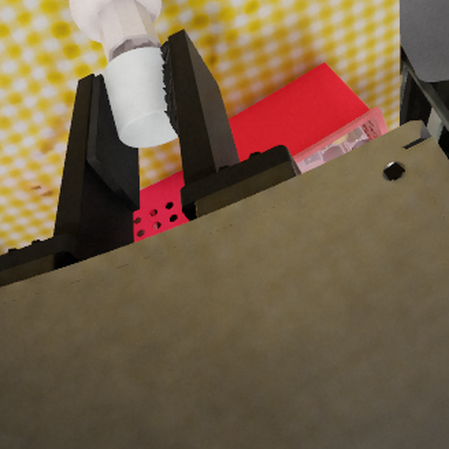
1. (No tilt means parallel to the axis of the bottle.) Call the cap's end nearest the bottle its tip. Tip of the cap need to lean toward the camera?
No
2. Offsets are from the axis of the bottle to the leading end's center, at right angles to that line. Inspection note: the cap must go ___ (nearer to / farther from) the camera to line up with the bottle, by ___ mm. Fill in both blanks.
Nearer to, 2.5 mm
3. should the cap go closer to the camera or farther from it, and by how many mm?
closer to the camera, 2.5 mm
